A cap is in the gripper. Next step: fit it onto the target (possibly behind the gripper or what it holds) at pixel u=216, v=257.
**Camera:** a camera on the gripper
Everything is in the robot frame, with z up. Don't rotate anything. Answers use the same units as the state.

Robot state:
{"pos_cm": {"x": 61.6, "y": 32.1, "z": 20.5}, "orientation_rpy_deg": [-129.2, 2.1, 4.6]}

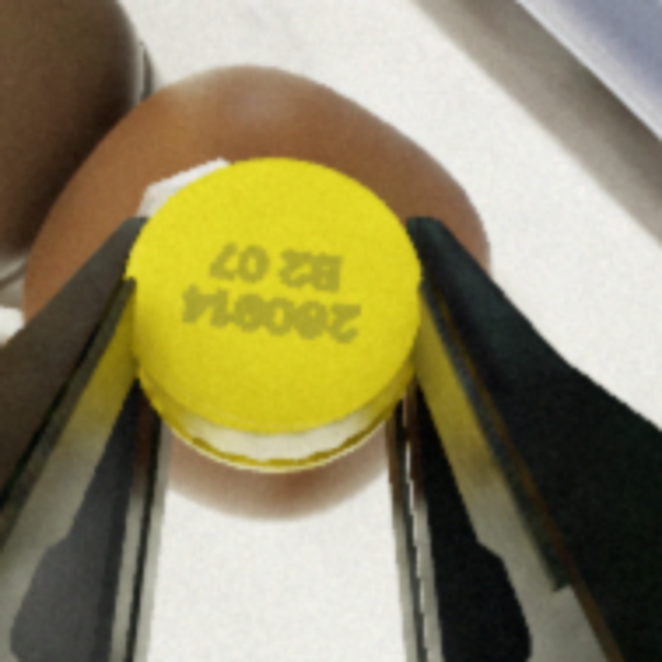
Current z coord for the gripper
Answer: 20.5 cm
